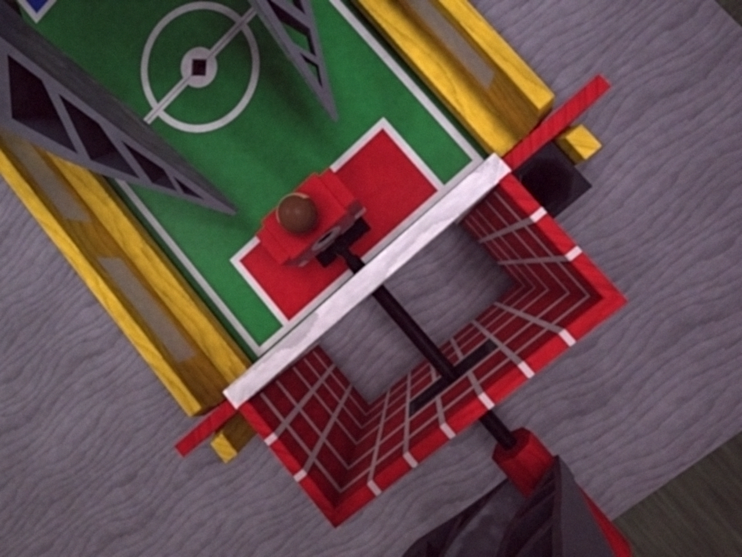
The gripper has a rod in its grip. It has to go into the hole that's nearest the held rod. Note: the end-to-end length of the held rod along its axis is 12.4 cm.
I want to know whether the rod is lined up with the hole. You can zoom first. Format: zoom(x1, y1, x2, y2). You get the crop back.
zoom(290, 200, 390, 300)
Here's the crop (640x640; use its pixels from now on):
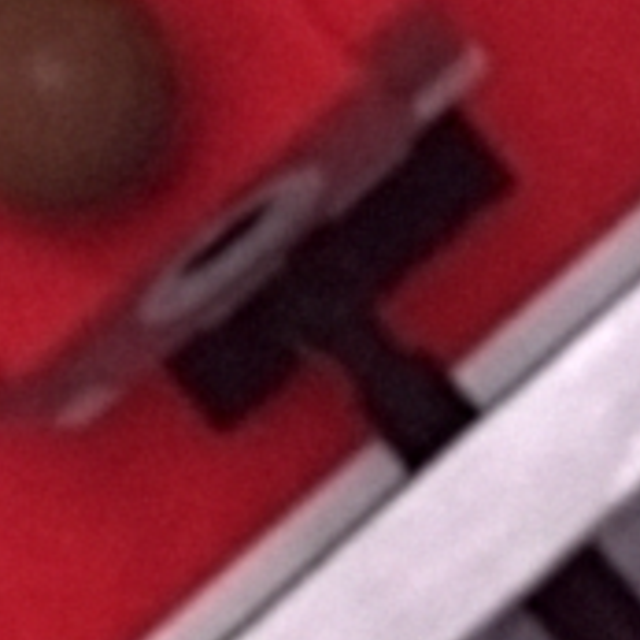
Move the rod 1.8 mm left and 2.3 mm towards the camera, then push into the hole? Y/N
No. Tilt the rod's rear end 4.3 degrees away from the camera, pivoting on its leading end. Then make that move, and guide it straight in.
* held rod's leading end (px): x=290, y=263
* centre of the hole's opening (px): x=231, y=246
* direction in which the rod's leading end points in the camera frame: [-0.65, -0.75, 0.13]
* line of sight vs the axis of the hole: 77.0 degrees
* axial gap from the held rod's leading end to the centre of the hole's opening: 2.2 mm
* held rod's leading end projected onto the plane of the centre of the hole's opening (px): x=263, y=231
